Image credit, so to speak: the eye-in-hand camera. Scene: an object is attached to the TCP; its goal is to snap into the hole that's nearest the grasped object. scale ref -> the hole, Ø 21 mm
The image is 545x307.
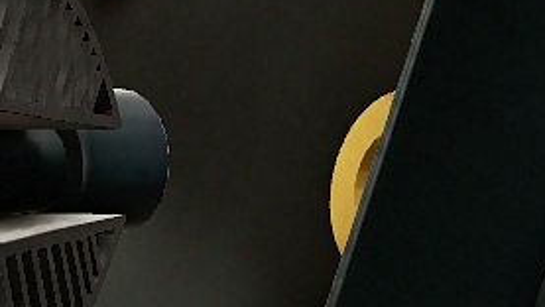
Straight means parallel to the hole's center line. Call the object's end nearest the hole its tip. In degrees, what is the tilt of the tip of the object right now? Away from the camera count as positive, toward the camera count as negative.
+8°
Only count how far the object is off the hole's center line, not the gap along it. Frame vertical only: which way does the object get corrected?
Toward the top
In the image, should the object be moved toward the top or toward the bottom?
Top
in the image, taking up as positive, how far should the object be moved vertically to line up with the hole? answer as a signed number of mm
+2 mm
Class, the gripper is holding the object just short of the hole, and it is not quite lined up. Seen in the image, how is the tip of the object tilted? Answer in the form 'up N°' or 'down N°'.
up 10°
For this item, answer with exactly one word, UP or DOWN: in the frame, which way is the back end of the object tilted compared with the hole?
DOWN
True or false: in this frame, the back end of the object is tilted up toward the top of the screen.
False
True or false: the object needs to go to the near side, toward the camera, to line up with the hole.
False
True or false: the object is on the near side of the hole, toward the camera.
True
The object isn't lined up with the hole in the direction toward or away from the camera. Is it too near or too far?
Too near
